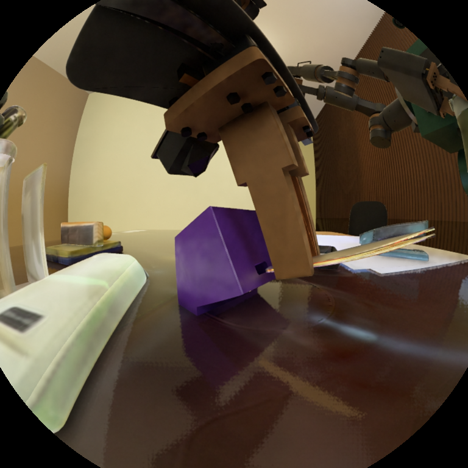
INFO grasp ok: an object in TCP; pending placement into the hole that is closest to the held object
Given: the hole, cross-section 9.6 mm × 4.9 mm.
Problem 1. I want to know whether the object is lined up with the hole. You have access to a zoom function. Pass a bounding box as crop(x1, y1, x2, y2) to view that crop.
crop(240, 210, 340, 310)
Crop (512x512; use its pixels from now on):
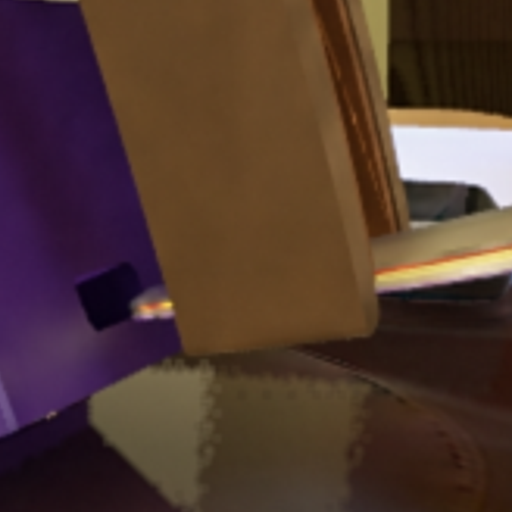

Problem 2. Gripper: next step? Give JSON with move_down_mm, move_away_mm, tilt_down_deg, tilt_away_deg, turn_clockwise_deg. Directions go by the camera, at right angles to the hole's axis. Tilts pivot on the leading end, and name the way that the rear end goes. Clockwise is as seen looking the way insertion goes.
{"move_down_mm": -1.6, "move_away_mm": 0.3, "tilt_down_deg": -12, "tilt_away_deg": -1, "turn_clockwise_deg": 9}
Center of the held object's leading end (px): (143, 303)
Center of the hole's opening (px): (113, 295)
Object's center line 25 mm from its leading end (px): (431, 252)
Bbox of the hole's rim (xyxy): [71, 260, 151, 333]
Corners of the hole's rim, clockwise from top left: (71, 278), (131, 260), (151, 310), (92, 333)
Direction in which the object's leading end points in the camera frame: [-0.74, 0.23, 0.63]
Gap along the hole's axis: 0.3 cm
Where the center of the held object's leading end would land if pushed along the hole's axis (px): (118, 313)
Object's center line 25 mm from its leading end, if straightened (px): (409, 187)
